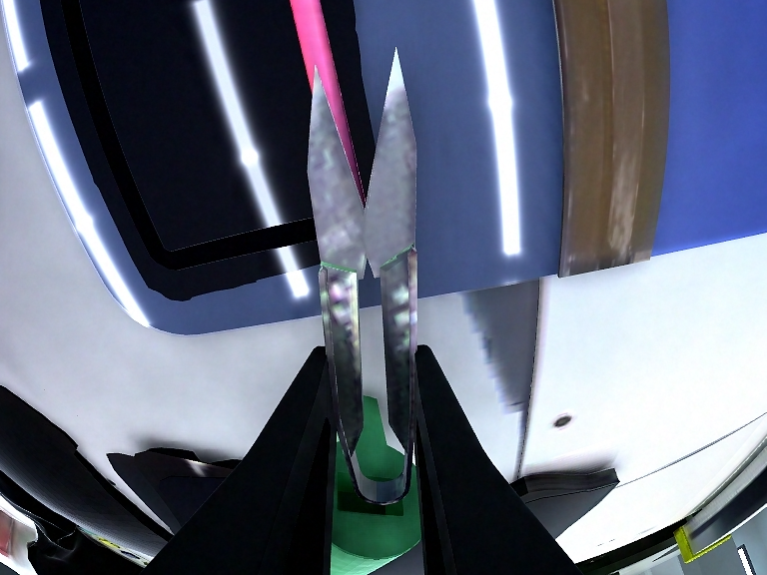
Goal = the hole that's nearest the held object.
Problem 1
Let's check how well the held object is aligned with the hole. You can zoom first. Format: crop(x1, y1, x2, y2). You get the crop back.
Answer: crop(280, 295, 560, 575)
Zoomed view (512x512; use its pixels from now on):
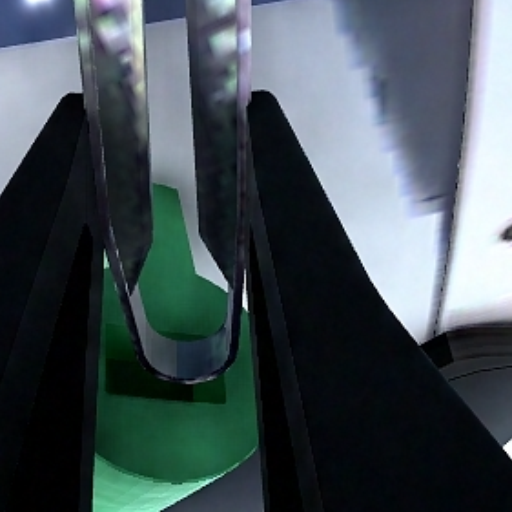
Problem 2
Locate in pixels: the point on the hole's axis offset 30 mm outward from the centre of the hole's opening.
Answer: (234, 286)
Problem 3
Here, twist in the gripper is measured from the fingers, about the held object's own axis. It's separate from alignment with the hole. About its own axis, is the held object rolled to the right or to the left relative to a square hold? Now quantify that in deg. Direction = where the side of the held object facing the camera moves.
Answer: 1 deg right
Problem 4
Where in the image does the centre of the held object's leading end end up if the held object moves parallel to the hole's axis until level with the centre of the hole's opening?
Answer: (164, 389)
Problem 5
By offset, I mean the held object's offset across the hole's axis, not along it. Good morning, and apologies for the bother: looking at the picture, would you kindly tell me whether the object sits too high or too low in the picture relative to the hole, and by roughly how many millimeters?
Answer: Too low, by 5.0 mm
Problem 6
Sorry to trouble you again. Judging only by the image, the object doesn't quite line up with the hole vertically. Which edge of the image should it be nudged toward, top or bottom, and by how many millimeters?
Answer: Top, 5.0 mm
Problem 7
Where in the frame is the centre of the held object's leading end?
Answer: (188, 365)
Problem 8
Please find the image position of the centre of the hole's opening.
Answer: (166, 364)
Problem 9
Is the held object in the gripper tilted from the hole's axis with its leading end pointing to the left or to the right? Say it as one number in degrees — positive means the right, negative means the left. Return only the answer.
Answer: 22
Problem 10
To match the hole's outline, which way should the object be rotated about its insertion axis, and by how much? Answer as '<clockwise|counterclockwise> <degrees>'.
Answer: counterclockwise 4
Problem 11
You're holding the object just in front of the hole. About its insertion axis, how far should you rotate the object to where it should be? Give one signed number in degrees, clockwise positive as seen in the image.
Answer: -4°
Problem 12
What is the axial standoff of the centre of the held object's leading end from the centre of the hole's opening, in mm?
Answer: 11.6
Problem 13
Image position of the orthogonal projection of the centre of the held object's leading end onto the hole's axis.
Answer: (189, 338)
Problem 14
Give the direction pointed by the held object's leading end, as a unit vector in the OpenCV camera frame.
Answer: [0.03, 0.93, 0.37]
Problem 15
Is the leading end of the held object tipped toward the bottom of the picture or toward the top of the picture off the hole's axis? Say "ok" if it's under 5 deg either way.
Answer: Down
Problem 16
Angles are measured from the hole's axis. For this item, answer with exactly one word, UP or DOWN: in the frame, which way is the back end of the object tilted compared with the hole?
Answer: UP
